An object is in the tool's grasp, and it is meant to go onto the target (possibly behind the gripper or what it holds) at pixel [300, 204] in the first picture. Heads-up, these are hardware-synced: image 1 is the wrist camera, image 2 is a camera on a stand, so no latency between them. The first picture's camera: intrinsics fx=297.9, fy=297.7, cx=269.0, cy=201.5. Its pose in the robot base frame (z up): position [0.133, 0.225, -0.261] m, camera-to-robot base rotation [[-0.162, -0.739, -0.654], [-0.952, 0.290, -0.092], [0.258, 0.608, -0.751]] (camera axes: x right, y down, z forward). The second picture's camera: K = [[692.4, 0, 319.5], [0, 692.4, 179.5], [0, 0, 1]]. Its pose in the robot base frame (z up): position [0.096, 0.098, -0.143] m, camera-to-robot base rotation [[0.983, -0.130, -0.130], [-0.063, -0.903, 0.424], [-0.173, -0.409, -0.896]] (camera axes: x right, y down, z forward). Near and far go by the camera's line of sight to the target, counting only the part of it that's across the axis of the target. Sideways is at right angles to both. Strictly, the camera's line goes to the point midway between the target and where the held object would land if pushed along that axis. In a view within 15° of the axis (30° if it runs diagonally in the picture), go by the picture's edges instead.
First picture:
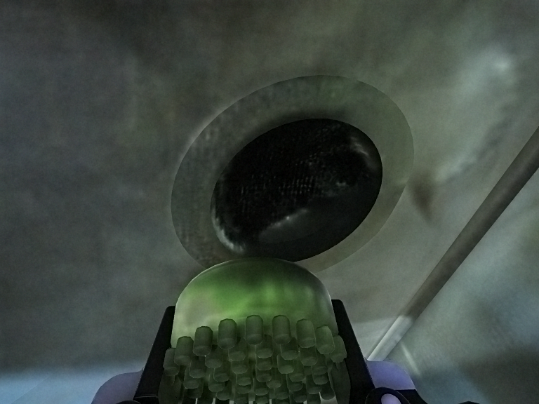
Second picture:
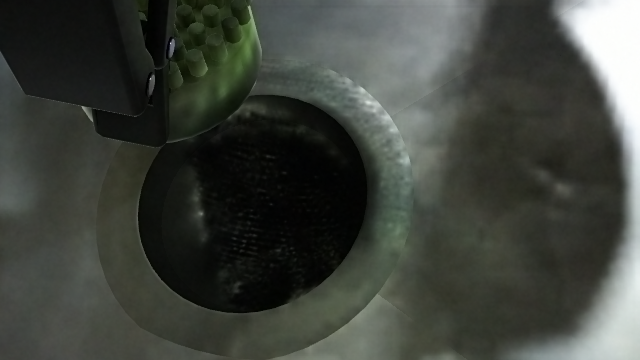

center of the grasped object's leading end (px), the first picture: [254, 302]
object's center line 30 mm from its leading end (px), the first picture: [257, 379]
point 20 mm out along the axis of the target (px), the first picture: [316, 233]
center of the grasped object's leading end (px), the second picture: [174, 77]
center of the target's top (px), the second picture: [249, 195]
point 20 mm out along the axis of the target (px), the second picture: [233, 172]
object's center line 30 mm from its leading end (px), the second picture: [145, 9]
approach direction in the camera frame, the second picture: [0.17, 0.41, 0.90]
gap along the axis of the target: 31 mm
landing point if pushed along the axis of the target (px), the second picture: [203, 121]
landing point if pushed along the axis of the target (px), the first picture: [240, 249]

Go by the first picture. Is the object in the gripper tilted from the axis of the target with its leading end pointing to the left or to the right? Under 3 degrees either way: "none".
right

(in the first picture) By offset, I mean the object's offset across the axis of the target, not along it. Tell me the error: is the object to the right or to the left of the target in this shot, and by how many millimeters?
To the left, 35 millimeters

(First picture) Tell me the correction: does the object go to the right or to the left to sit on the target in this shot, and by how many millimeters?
To the right, 35 millimeters

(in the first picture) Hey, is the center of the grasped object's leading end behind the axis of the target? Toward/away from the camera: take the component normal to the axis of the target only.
yes

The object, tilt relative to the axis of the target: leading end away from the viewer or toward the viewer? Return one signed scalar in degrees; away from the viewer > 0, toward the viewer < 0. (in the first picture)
4

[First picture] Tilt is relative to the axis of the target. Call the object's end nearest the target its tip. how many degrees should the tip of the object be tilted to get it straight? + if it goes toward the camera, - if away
+4°
